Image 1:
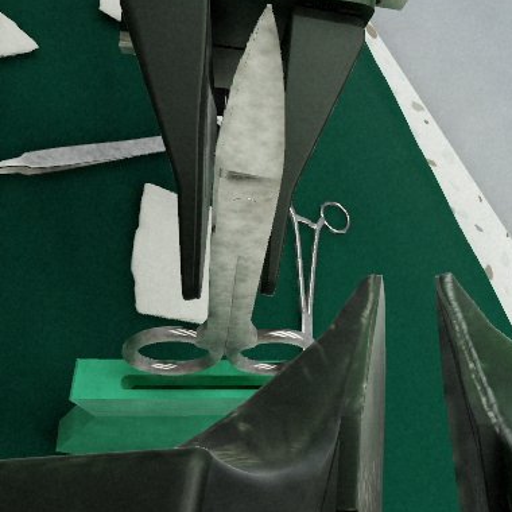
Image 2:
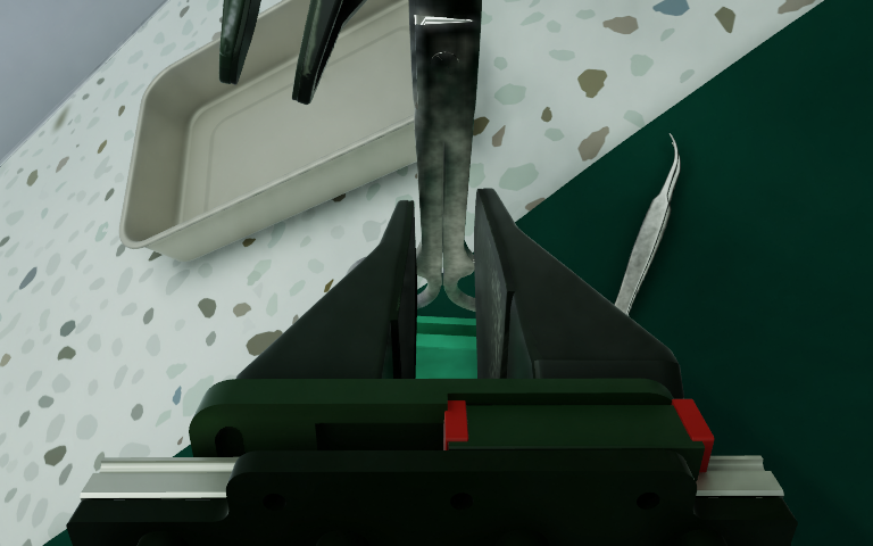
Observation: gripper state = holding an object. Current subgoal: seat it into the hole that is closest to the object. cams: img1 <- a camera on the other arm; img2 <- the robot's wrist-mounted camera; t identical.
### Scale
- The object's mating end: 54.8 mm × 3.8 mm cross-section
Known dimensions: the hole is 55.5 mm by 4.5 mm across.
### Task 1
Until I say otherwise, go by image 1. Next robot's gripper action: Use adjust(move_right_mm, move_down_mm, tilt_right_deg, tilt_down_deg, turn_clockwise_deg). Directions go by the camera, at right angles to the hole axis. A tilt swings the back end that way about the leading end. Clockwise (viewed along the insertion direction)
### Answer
adjust(-2.5, 1.7, -3, 11, 1)
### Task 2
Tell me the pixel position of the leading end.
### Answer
(222, 370)
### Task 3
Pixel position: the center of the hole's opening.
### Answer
(214, 382)
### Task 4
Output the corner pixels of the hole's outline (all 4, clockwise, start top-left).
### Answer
(121, 374), (302, 375), (301, 389), (119, 389)
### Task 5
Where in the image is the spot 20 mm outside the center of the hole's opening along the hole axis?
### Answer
(211, 370)
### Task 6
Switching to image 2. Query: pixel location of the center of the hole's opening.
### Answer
(448, 329)
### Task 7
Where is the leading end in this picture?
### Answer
(442, 309)
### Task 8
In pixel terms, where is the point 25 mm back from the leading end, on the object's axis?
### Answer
(442, 262)
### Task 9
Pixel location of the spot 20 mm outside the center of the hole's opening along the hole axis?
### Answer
(453, 286)
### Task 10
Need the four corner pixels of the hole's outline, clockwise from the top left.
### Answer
(360, 319), (536, 328), (537, 339), (358, 330)
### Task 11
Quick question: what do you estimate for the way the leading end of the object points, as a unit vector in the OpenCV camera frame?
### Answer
[0.01, 0.55, 0.84]
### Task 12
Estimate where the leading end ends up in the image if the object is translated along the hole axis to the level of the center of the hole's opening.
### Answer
(440, 333)
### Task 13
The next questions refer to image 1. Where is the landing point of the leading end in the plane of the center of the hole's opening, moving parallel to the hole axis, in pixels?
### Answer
(222, 377)
